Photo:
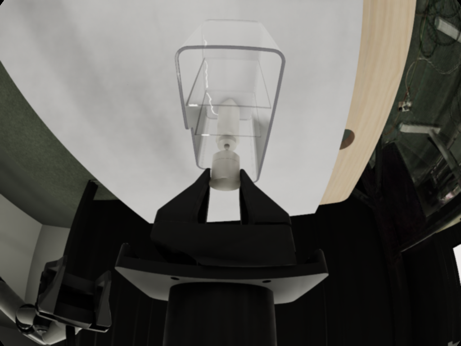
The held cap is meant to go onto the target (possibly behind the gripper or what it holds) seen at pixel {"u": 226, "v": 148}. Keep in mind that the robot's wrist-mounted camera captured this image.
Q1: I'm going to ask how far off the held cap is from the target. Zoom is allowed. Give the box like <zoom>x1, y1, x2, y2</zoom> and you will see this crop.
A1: <zoom>180, 110, 280, 210</zoom>
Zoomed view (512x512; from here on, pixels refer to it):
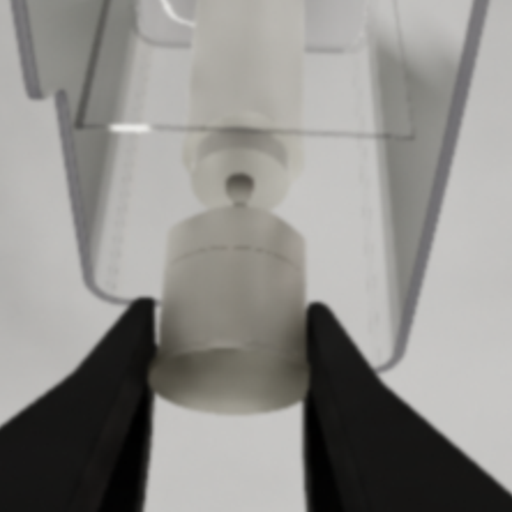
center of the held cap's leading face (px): [235, 244]
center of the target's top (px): [239, 198]
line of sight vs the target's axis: 47 deg
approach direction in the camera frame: [0.02, -0.80, 0.59]
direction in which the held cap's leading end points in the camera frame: [0.02, -0.89, 0.45]
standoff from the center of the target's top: 19 mm
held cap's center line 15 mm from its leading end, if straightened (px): [232, 314]
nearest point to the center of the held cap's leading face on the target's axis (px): [236, 276]
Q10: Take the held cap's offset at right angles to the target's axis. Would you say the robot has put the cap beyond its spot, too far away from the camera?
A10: No
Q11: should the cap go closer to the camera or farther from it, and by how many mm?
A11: farther from the camera, 9 mm
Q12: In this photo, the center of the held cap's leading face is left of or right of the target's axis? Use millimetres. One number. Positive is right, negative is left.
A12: 0
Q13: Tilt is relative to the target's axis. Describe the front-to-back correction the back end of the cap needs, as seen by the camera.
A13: Leaning toward the camera
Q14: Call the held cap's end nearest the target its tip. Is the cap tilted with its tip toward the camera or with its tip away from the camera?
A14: It's tilted 10° with its tip toward the camera.
